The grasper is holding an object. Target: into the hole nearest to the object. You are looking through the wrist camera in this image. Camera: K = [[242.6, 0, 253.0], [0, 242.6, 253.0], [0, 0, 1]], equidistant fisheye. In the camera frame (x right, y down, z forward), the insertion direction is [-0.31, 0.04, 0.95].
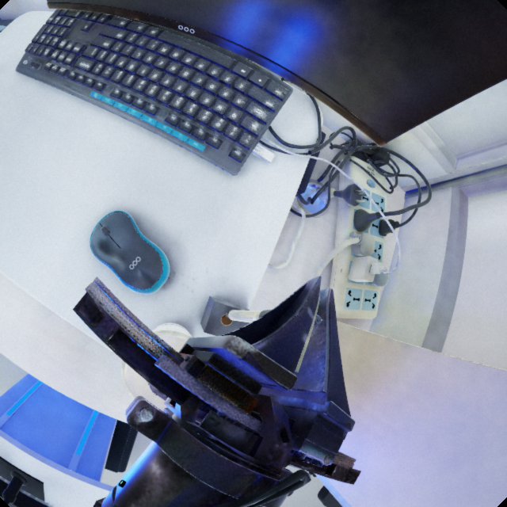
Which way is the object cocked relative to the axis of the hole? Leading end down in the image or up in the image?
Down

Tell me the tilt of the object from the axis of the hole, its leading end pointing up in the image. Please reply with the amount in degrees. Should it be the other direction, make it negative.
-10

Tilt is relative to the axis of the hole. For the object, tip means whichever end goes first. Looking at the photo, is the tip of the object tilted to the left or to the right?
To the left.

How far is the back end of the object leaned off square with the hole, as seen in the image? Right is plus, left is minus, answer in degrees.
7°

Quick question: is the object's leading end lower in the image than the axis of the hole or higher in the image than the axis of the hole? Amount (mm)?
Higher, 5.5 mm

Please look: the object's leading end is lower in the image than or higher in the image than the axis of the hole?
Higher
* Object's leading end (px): (229, 314)
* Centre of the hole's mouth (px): (226, 319)
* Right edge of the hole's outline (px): (232, 319)
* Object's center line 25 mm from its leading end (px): (238, 315)
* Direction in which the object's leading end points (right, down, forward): [-0.41, 0.21, 0.89]

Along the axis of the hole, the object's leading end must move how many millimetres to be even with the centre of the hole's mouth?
Can't tell exactly from this far: about 0 to 13 mm. A closer look would help.
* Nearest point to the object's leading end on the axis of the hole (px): (227, 320)
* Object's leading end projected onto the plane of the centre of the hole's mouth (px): (228, 314)
